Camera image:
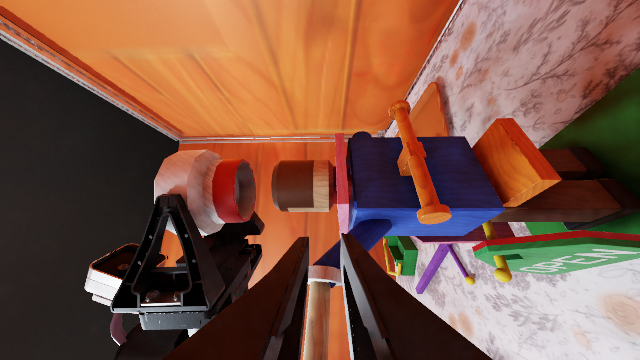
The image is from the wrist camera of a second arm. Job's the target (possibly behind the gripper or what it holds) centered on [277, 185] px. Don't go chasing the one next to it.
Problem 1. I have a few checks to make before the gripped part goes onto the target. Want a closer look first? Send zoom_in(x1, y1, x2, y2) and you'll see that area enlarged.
zoom_in(170, 80, 350, 260)
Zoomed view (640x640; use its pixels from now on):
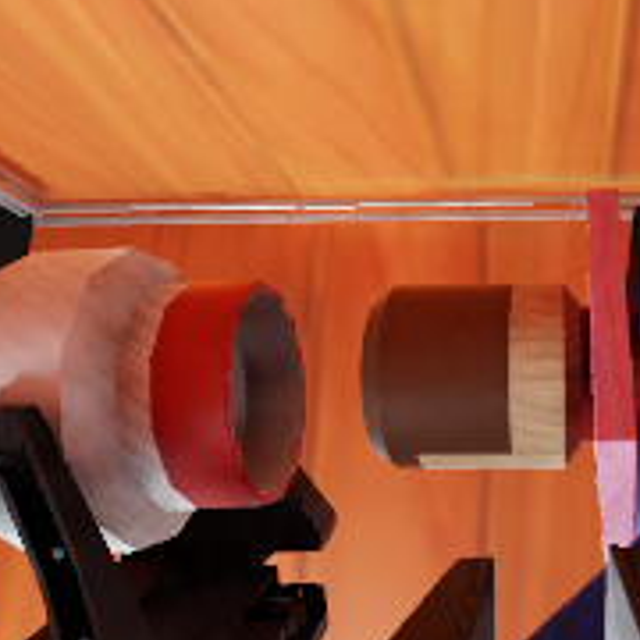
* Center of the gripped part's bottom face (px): (271,391)
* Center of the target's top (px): (380,375)
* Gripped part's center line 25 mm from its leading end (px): (174,396)
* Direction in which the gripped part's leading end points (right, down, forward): [1.00, -0.05, 0.01]
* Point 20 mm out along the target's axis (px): (302,376)
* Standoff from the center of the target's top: 29.2 mm
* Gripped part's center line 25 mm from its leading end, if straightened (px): (176,392)
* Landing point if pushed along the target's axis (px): (383,391)
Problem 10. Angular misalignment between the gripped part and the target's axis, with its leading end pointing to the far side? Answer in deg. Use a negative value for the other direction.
2
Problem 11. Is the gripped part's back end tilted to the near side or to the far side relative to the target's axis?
Near side
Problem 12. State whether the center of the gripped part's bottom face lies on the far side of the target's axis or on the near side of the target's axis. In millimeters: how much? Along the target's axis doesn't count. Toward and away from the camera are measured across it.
Can't tell exactly from this view: somewhere between 9.0 mm to the near side and 6.0 mm to the far side. I'd look again from closer, or from another side.
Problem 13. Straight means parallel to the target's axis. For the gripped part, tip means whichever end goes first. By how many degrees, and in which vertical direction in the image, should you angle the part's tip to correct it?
3° down
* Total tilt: 3°
